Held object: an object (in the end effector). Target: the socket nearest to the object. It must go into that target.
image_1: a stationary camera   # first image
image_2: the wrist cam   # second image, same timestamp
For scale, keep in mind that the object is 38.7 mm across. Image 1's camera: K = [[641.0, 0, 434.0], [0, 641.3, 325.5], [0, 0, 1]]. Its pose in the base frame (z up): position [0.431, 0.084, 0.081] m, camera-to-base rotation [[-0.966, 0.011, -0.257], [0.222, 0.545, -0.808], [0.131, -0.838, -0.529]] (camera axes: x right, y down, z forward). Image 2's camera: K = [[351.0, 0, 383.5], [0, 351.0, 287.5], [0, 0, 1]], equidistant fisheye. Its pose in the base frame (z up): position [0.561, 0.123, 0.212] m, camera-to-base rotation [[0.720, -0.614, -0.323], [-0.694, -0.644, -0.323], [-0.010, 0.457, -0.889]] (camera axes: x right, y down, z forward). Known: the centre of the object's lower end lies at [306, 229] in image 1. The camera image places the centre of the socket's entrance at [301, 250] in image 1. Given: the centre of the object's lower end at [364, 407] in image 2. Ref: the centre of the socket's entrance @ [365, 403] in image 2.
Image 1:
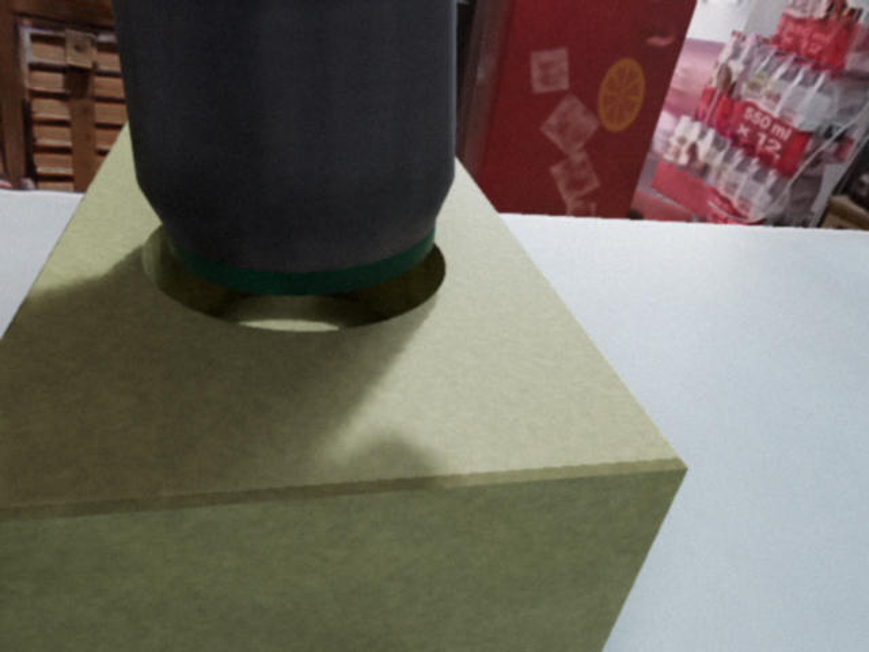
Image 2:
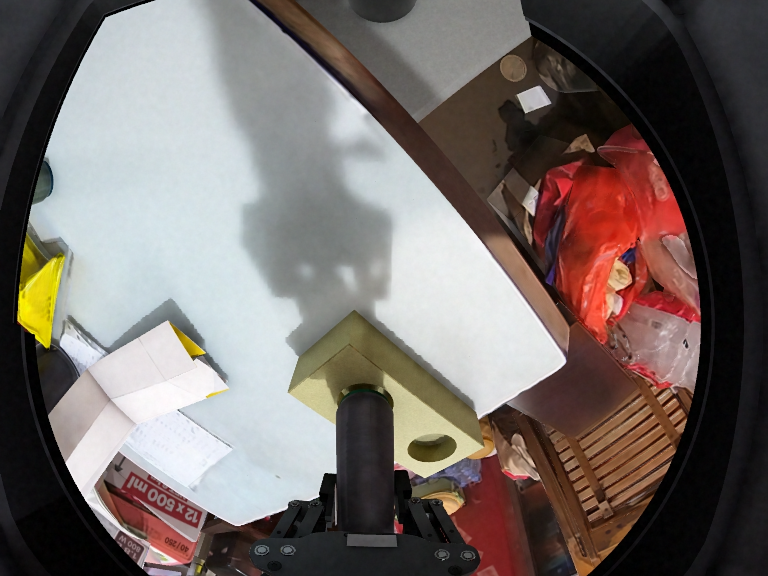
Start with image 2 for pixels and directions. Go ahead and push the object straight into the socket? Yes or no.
No. Swing the object's back end 3° left and 4° farther from the camera, pivoting on its leading end. Shift the object 0.07 cm closer to the camera. Then guide it straight in.
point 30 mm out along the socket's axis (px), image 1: [307, 7]
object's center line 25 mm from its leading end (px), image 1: [293, 26]
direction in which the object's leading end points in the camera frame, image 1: [-0.05, 0.83, 0.55]
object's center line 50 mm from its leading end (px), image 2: [365, 464]
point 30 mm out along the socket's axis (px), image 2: [362, 437]
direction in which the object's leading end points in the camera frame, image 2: [-0.05, -0.40, 0.91]
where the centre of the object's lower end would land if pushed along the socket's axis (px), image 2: [364, 404]
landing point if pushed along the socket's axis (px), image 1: [305, 249]

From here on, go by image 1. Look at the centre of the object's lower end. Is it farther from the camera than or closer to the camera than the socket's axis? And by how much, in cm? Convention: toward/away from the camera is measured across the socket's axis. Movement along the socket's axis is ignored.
farther, 0.04 cm
